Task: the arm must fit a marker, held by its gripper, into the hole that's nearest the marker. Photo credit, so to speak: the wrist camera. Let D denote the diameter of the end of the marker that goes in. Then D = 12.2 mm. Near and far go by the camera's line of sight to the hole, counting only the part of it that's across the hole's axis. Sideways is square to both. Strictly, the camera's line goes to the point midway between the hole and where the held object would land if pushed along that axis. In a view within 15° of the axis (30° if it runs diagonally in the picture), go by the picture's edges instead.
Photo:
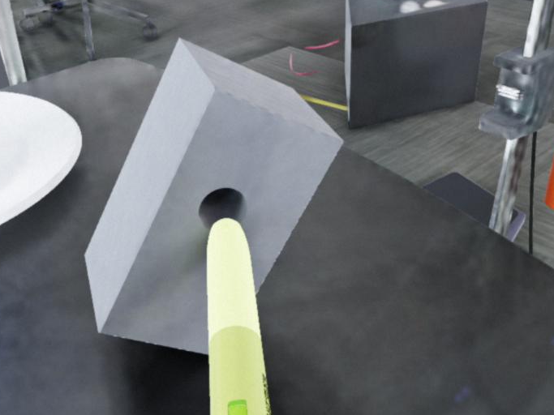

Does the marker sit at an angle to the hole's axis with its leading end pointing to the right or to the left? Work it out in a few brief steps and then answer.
Leading end at (226, 229)
50 mm back along its center line: (234, 342)
If it were straight, that would be at (280, 336)
The difference has a component of 43.5 px to the left
At about 4.23 px/mm, that's 43.5 / 4.23 = 10.3 mm
Its rear end leans asin(10.3 / 50) = 12° that way, so its leading end points to the right
Answer: right

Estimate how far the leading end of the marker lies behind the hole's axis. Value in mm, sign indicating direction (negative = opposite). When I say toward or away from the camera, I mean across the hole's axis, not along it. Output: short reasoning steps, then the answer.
Leading end at (226, 229), hole at (223, 210)
Gap along the axis ≈ 2.1 mm
Pushed straight in, it lands at (224, 226)
Its miss has a component of 14.8 px away from the viewer
Scale that way ≈ 2.84 px/mm
Offset = 14.8 / 2.84 = 5.2 mm
Answer: 5.2
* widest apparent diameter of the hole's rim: 50 px
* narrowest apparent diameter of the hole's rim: 42 px
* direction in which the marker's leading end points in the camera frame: [-0.08, -0.58, 0.81]
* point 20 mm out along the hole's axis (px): (241, 246)
